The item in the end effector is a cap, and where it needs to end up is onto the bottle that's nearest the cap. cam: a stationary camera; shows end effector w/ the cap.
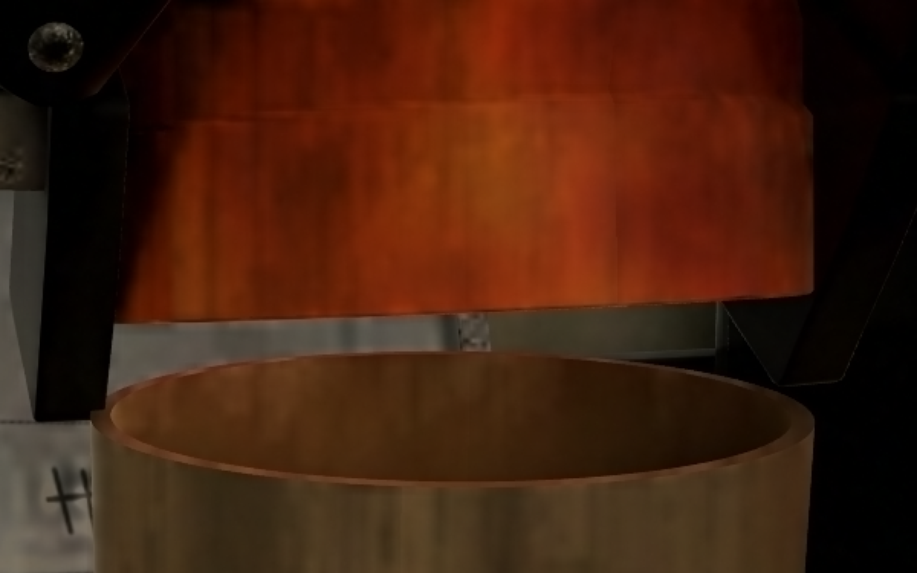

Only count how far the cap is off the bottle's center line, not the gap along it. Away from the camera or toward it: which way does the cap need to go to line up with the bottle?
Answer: toward

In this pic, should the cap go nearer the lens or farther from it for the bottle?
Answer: Nearer

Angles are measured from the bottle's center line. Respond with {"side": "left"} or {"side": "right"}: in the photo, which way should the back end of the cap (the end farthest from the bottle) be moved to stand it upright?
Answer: {"side": "right"}

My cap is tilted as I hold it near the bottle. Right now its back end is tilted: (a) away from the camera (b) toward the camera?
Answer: a

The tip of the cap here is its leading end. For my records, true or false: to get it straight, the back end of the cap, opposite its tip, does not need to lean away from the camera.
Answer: True

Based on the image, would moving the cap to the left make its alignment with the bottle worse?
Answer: Yes
